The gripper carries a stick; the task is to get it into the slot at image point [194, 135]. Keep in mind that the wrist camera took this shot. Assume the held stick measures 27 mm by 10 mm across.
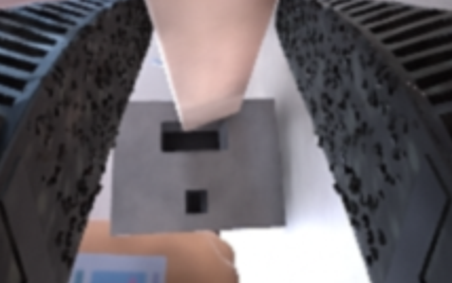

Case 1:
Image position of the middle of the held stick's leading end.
[208, 110]
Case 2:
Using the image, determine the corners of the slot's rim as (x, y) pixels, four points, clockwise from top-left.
[160, 121], [227, 119], [228, 149], [161, 152]
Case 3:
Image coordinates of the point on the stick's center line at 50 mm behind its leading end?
[209, 85]
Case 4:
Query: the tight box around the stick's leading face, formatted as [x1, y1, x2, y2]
[177, 90, 239, 131]
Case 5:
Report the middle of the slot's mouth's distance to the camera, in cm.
22.7 cm
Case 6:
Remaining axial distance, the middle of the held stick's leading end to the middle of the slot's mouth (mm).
Unclear when looking along the axis: about 0 to 19 mm. A side view would help.
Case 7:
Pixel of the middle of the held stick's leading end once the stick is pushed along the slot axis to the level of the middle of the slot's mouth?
[208, 111]
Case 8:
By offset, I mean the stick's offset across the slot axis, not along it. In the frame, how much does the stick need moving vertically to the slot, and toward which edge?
10.8 mm, toward the bottom edge
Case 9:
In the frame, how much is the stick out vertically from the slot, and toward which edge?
10.8 mm, toward the top edge
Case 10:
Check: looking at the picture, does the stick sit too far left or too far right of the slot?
Too far right
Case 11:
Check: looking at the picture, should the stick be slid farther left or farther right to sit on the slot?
Farther left
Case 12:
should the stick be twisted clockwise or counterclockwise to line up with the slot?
clockwise
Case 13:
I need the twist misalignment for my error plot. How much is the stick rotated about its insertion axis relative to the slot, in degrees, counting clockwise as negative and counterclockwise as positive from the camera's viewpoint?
18°
